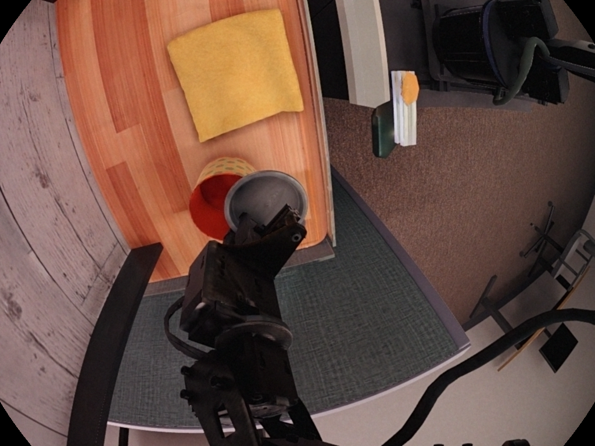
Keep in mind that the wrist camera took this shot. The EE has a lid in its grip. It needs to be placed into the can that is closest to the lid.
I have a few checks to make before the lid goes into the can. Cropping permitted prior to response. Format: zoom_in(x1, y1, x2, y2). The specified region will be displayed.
zoom_in(70, 90, 360, 380)
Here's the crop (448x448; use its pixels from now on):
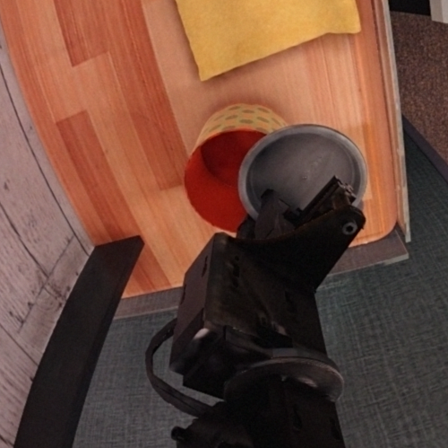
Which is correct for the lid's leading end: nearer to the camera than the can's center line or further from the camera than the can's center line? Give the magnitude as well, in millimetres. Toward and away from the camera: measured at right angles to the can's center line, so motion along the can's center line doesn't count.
5.5 mm nearer
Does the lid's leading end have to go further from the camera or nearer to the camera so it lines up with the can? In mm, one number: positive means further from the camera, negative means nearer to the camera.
5.5
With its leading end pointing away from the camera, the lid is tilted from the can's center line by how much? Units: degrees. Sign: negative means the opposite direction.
-5
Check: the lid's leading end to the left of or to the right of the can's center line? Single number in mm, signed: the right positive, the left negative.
32.2
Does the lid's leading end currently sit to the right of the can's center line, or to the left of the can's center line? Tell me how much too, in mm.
32.2 mm right
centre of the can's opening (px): (241, 185)
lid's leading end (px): (302, 178)
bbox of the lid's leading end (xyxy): [249, 129, 355, 220]
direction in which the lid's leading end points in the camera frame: [-0.21, -0.59, 0.78]
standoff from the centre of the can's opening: 6.4 mm
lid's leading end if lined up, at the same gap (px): (241, 190)
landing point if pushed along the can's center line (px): (301, 173)
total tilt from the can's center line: 5°
